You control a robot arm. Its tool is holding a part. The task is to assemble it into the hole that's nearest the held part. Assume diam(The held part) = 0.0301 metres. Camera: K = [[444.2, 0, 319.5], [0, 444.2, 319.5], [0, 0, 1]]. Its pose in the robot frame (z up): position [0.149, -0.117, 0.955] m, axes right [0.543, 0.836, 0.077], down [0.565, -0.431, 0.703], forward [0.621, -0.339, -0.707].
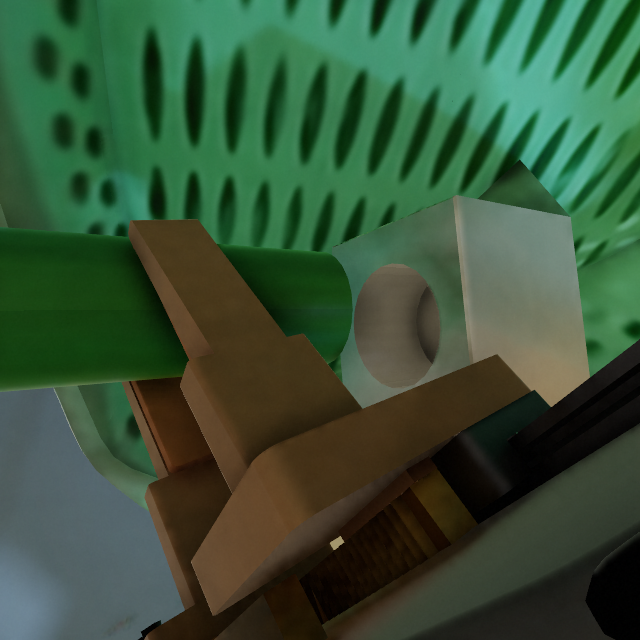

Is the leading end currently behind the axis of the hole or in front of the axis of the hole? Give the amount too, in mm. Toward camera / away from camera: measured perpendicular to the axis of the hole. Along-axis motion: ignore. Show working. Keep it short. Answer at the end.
Leading end at [318, 308], hole at [392, 326]
Gap along the axis ≈ 15.2 mm
Pushed straight in, it lands at [362, 307]
Its miss has a component of 28.4 px away from the viewer
Scale that way ≈ 2.38 px/mm
Offset = 28.4 / 2.38 = 11.9 mm
=> Behind, 11.9 mm
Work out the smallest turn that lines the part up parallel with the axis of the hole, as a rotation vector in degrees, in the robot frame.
[-1, 1, 0]
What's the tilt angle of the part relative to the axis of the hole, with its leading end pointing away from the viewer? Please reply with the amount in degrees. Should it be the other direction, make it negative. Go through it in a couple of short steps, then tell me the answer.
If it were straight, the part would be seen about 57° from end-on
It's seen about 58° from end-on
Its tail end leans 58 - 57 = 1° away from the viewer, so its leading end points toward the viewer
=> -1
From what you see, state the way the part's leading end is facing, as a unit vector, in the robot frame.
[0.78, 0.53, -0.33]
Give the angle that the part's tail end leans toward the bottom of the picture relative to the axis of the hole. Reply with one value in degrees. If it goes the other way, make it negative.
-1
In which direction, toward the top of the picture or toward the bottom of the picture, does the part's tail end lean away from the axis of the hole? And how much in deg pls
Up, 1°
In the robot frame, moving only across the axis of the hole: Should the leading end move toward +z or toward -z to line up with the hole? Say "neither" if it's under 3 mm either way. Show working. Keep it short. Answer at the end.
Move toward the bottom of the picture ≈ 5.3 mm, along [0.58, -0.41, 0.70]
Move away from the viewer ≈ -12.0 mm, along [0.23, -0.75, -0.62]
z: 5.3 × 0.7 + -12.0 × -0.62 = 11.1 mm
=> +z
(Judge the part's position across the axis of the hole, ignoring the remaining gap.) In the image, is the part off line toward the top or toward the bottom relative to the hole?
Toward the top
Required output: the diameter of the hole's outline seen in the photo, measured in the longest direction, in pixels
126 px
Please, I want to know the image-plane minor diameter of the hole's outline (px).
86 px
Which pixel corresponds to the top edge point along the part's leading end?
[317, 252]
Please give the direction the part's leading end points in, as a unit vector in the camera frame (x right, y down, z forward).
[0.84, -0.02, 0.54]
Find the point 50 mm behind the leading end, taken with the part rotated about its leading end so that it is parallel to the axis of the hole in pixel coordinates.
[117, 311]
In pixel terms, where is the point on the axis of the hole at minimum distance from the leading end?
[346, 328]
